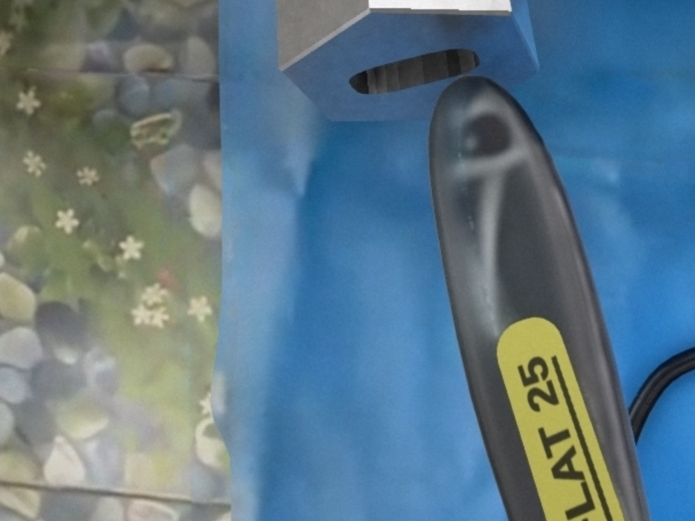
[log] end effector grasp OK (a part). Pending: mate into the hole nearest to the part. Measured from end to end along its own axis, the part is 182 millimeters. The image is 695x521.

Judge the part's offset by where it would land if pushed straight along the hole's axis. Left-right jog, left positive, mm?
7.7 mm
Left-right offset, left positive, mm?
-7.7 mm
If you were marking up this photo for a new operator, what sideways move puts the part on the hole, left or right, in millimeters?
Left, 7.7 mm
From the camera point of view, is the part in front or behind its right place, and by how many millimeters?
In front, 2.5 mm
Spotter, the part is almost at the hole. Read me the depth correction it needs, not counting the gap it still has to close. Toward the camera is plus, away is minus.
-2.5 mm
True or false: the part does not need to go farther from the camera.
False
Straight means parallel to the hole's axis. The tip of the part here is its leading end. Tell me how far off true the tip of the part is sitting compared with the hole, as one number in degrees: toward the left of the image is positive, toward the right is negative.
6°
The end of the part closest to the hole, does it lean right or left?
It leans left.
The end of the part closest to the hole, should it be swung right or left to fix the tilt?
It should be swung right.
